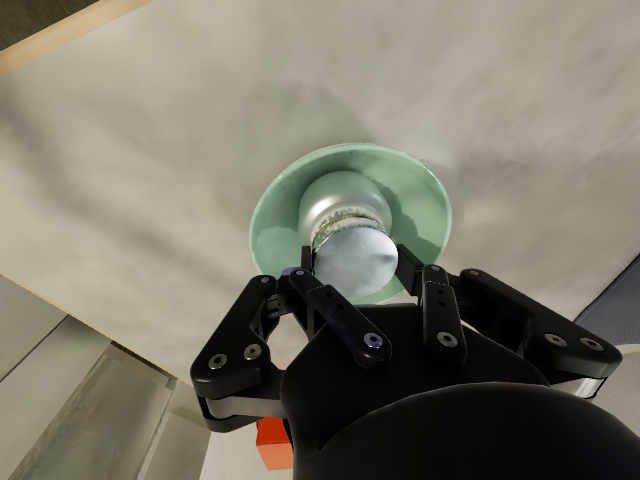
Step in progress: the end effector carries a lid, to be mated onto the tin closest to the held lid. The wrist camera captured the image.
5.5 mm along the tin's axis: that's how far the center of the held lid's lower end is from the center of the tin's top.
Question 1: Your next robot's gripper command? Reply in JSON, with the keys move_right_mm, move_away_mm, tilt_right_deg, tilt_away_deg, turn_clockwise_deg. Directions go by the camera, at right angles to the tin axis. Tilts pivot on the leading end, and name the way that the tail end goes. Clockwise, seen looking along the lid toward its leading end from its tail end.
{"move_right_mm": 0.0, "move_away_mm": -4.9, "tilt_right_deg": -2, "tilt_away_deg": 8, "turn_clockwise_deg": 0}

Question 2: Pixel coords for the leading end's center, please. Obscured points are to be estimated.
[352, 255]

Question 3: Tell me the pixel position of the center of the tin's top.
[350, 246]

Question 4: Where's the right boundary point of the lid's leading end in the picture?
[393, 243]

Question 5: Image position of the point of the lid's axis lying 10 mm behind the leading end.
[355, 262]

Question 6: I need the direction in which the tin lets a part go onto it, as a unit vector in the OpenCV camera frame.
[-0.06, -0.58, 0.81]

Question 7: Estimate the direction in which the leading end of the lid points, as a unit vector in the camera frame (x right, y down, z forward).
[-0.05, -0.45, 0.89]

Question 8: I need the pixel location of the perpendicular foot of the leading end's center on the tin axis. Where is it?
[351, 251]

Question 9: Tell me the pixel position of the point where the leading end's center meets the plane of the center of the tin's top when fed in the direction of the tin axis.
[351, 251]

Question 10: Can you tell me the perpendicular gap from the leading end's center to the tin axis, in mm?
4.9 mm
